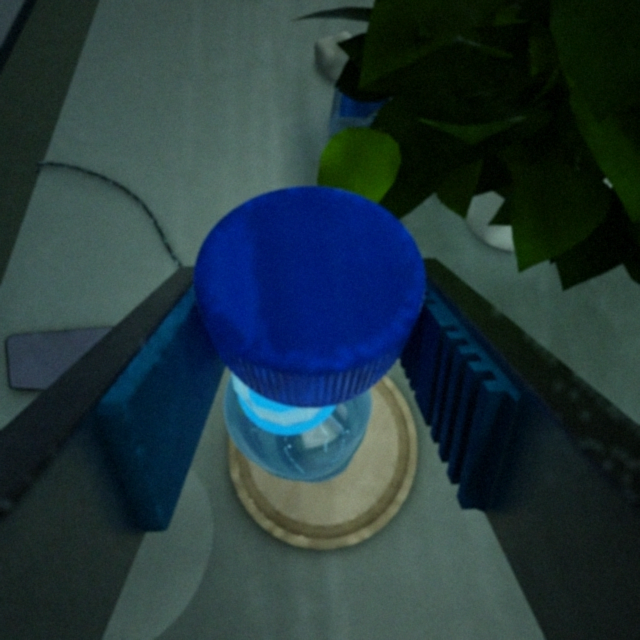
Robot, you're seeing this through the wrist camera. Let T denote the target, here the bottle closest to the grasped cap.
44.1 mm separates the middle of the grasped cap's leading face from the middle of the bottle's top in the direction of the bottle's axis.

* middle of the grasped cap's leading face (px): [310, 319]
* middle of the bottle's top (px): [282, 363]
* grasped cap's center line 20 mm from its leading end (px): [310, 262]
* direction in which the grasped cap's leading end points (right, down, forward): [-0.02, 0.50, 0.87]
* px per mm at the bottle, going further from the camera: 2.8
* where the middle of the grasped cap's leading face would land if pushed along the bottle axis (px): [319, 376]
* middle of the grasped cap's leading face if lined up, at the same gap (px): [255, 302]

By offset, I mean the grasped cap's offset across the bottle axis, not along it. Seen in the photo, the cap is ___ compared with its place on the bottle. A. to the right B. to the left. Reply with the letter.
A

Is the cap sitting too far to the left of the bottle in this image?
No

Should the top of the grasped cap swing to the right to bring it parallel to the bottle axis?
no

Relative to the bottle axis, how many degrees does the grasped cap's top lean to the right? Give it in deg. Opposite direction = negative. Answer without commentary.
5

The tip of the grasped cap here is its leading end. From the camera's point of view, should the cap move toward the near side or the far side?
Toward the far side.

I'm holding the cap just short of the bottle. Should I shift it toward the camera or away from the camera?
I should shift it away from the camera.

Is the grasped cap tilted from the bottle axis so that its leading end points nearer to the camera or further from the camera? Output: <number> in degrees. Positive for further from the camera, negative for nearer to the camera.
-3

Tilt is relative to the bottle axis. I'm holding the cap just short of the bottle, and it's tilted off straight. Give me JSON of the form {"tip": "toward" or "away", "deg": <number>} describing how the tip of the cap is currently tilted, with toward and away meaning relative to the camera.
{"tip": "toward", "deg": 3}
